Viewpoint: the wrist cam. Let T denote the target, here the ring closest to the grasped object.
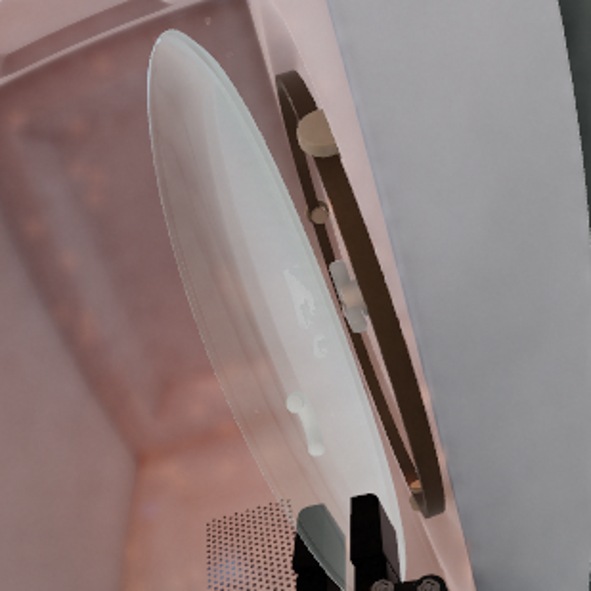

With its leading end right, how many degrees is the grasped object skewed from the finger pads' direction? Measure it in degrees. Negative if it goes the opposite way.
81

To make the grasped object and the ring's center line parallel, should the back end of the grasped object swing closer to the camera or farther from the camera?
Closer

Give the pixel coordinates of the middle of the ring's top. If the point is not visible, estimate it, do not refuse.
(344, 298)

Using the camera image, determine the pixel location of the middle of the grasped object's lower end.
(316, 308)

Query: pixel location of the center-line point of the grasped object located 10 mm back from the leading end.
(293, 316)

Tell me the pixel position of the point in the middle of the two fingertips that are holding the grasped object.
(348, 506)

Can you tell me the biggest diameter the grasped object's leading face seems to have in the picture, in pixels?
539 px

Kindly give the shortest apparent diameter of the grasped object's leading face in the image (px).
69 px

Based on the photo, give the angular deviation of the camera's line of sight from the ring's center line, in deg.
87°

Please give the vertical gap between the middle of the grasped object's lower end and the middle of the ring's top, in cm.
1.20 cm

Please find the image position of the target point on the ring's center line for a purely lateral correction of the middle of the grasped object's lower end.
(316, 308)

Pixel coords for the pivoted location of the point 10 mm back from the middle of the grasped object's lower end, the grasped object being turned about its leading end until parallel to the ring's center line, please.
(293, 315)

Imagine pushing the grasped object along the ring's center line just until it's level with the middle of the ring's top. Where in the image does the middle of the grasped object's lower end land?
(343, 298)
